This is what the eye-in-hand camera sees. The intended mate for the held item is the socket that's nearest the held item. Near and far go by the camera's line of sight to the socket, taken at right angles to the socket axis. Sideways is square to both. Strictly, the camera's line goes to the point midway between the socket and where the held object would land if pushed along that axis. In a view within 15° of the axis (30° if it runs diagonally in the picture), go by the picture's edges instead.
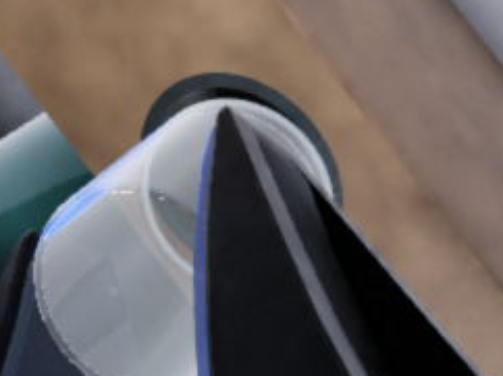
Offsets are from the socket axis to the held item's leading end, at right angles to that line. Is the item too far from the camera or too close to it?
Too close to the camera, by 5.0 mm.
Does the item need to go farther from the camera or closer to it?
Farther from the camera, by 5.0 mm.
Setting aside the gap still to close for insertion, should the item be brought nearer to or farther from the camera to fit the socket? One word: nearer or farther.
farther
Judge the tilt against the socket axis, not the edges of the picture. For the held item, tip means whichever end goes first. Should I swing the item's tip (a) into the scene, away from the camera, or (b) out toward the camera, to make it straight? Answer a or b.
b
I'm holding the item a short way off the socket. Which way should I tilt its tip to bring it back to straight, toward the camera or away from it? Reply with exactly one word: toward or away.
toward
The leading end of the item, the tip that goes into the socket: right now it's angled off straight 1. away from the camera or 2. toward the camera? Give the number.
1
